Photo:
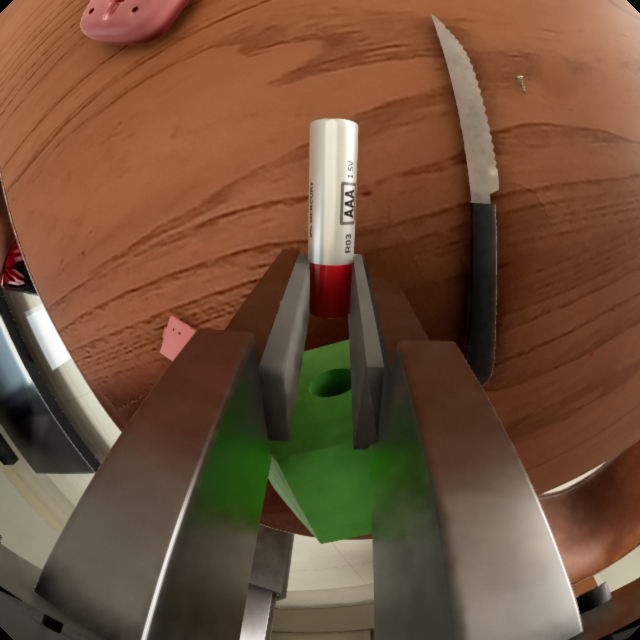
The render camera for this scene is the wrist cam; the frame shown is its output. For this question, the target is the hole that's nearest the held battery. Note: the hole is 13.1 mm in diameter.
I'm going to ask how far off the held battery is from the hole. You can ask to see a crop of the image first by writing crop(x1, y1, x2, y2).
crop(190, 170, 480, 460)
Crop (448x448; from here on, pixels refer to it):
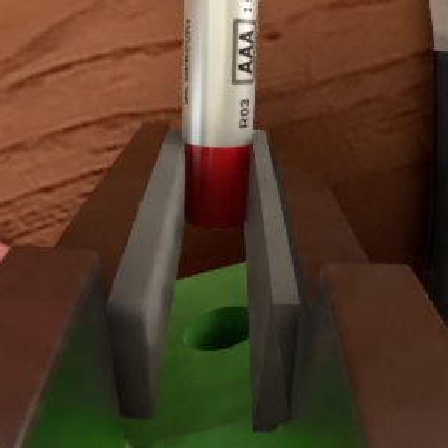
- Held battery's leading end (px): (214, 224)
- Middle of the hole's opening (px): (221, 327)
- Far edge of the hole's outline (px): (217, 309)
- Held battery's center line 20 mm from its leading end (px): (218, 94)
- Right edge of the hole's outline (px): (259, 316)
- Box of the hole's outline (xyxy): [183, 306, 260, 350]
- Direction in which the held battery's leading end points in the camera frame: [-0.02, 0.92, 0.40]
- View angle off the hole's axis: 59.6°
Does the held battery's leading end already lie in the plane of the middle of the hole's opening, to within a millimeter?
No
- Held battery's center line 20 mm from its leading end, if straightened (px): (181, 98)
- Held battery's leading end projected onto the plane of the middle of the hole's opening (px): (238, 316)
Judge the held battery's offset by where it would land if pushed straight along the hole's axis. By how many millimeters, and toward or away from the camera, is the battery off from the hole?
2.1 mm away from the camera.
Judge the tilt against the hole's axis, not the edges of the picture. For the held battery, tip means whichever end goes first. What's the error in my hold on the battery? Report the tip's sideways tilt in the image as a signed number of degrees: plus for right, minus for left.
-15.2°
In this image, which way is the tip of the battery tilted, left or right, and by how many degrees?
Left, 15.2 degrees
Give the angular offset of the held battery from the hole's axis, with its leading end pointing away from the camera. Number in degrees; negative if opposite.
+5.5
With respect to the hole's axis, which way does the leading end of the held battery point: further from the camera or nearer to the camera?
Further
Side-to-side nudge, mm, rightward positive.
-3.2 mm
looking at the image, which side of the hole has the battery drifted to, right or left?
right
